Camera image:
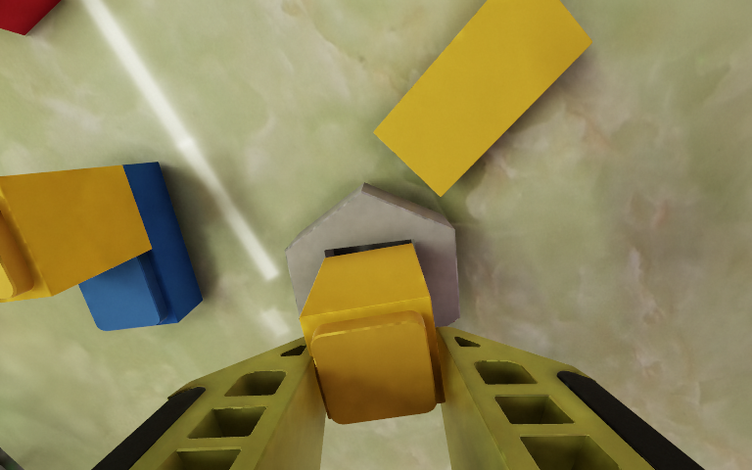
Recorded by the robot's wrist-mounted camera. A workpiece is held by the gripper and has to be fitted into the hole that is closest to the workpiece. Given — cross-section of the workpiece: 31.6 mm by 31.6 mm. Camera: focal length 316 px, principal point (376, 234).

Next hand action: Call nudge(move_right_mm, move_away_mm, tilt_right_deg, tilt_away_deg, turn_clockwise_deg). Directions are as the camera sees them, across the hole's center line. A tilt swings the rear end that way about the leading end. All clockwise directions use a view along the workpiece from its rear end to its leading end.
nudge(-0.4, -0.3, -1, -1, 3)
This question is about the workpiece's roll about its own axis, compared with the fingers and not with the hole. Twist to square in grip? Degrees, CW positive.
+7.2°
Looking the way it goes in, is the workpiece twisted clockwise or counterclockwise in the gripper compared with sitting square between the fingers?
It's twisted counterclockwise in the gripper.
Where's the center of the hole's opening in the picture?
(375, 285)
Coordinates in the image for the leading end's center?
(375, 290)
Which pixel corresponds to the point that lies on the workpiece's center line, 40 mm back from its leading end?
(375, 367)
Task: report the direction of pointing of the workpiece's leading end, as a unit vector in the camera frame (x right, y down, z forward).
[0.00, -0.30, 0.95]
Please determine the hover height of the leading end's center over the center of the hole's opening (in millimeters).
3.2 mm
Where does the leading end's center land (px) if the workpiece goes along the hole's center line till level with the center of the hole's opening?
(376, 286)
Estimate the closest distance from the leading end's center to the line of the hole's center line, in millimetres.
0.5 mm
